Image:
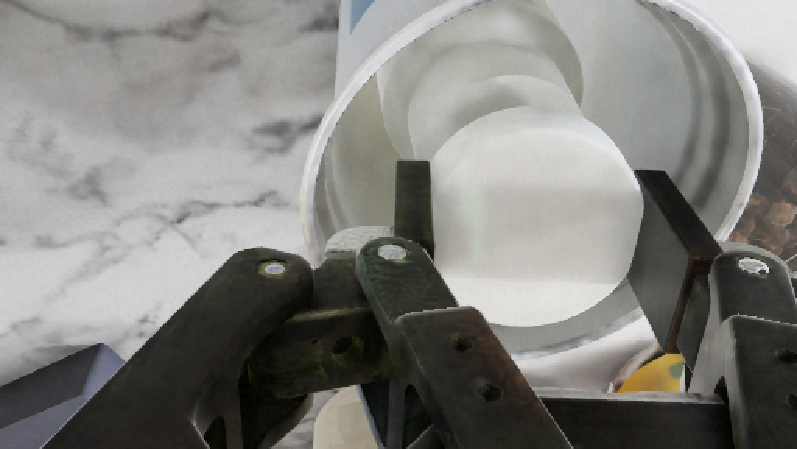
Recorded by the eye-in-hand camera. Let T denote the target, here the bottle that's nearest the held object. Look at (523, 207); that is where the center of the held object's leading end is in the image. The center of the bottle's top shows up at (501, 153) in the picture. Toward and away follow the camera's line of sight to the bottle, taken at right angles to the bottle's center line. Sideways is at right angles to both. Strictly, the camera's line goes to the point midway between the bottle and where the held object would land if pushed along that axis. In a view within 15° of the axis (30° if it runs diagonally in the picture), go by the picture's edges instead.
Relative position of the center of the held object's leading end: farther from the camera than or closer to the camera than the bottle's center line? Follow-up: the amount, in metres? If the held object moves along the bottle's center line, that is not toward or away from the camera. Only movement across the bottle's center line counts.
0.0029 m farther
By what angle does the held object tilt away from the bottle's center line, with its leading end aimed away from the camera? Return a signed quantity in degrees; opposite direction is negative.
+12
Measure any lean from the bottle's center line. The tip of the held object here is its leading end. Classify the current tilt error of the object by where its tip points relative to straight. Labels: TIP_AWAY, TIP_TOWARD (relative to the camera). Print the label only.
TIP_AWAY
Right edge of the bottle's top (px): (585, 121)
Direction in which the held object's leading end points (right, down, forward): [-0.02, -0.47, 0.88]
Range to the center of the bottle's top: 18.4 cm
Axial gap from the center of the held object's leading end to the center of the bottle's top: 0.0175 m
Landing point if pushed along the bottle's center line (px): (506, 162)
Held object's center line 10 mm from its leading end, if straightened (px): (533, 236)
